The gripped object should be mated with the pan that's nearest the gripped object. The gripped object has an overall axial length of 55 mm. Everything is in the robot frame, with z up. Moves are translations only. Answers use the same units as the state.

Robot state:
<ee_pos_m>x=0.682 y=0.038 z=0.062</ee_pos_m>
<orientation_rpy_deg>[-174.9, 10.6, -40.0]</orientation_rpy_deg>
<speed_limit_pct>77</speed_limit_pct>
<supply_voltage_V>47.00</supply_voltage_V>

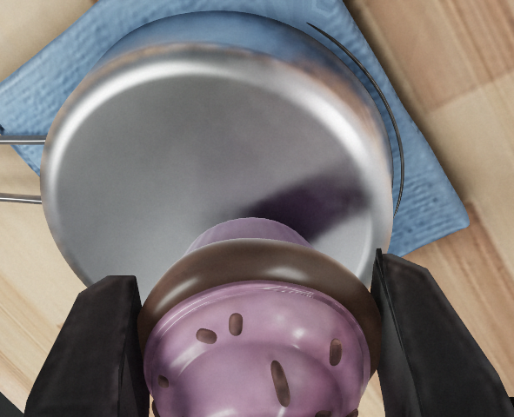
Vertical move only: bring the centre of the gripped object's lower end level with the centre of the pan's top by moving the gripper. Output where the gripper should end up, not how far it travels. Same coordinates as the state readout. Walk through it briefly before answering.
Now at x=0.682 y=0.038 z=0.062
Move by x=0.000 y=0.000 z=-0.009
x: 0.682 + 0.000 = 0.682
y: 0.038 + 0.000 = 0.038
z: 0.062 - 0.009 = 0.053
=> x=0.682 y=0.038 z=0.053
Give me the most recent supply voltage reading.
47.00 V
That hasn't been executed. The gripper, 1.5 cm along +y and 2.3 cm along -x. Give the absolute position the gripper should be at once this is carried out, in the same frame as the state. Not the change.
x=0.659 y=0.053 z=0.062
